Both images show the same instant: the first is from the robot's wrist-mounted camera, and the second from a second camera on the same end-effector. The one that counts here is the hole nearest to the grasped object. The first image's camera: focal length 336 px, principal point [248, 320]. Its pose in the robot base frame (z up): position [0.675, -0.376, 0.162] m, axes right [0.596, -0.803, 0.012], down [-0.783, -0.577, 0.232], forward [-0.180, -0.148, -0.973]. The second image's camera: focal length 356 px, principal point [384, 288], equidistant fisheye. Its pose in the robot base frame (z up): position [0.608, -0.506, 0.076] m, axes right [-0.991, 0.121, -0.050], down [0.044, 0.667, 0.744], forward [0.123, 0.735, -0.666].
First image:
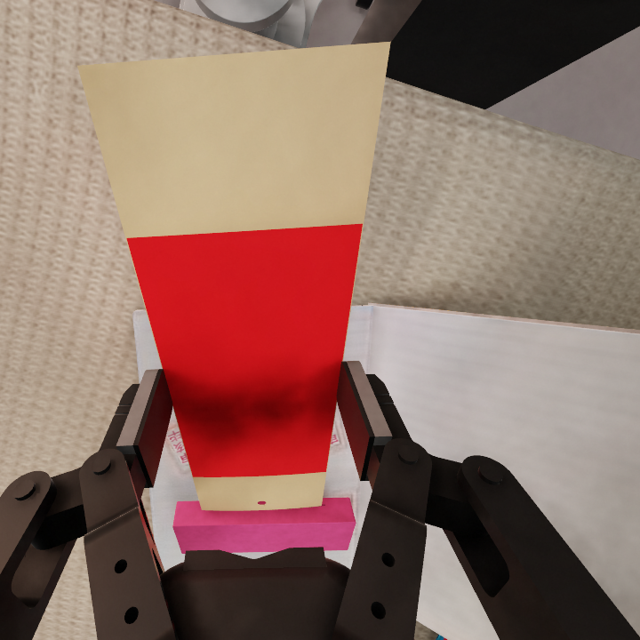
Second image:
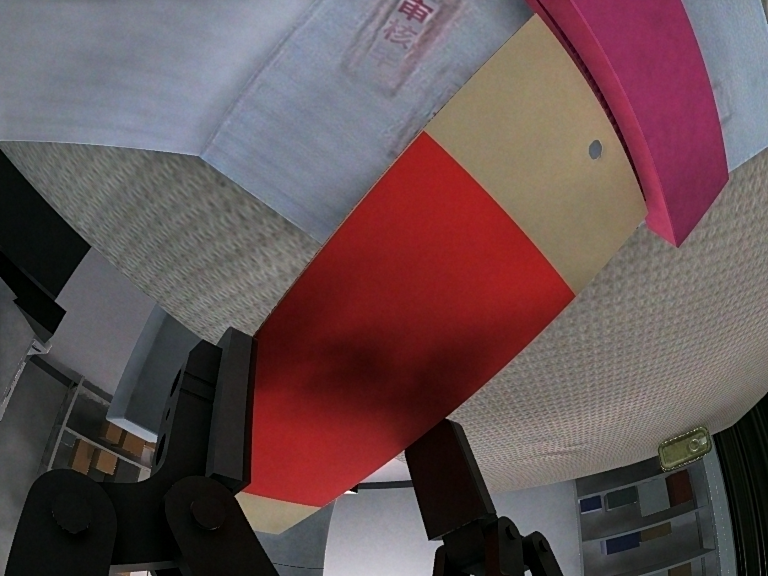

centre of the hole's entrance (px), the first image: [265, 507]
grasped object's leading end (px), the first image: [261, 509]
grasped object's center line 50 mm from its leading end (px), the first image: [258, 459]
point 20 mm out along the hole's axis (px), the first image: [265, 489]
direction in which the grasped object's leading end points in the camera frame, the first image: [0.05, 0.81, 0.58]
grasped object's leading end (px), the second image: [612, 129]
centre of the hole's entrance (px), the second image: [609, 113]
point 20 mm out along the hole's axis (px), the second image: [562, 164]
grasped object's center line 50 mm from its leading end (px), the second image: [483, 272]
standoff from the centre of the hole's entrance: 2.7 mm
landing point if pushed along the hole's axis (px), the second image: [618, 122]
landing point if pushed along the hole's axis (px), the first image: [261, 511]

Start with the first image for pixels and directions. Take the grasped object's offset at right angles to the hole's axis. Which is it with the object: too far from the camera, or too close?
Too close to the camera, 2.0 mm.

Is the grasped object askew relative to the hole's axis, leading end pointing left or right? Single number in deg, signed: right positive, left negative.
1

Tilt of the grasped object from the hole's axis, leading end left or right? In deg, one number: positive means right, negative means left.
1
